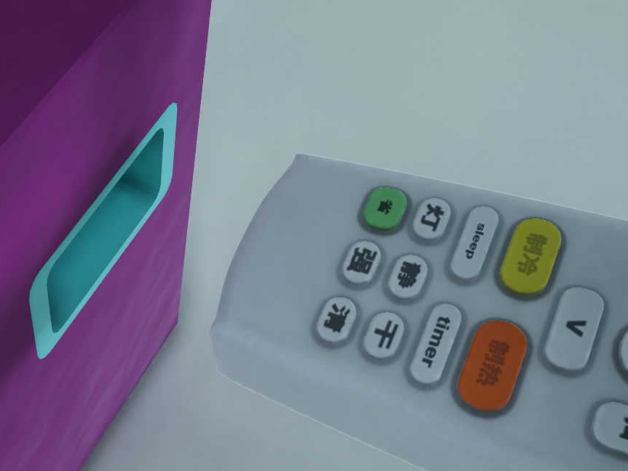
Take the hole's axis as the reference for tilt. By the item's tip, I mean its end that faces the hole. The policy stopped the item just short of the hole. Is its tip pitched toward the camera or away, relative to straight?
Its tip is pitched away from the camera.
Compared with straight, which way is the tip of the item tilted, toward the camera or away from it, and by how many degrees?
Away from the camera, 5°
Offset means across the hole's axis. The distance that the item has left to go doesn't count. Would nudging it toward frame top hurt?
Yes
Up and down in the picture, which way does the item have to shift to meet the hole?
Down
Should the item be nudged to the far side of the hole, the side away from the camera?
Yes
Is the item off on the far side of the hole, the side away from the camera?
No
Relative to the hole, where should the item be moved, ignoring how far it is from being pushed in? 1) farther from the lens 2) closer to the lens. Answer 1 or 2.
1
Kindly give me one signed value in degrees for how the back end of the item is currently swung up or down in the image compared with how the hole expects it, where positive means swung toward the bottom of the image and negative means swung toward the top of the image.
-7°
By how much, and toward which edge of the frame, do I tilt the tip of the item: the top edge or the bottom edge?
7° toward the top edge
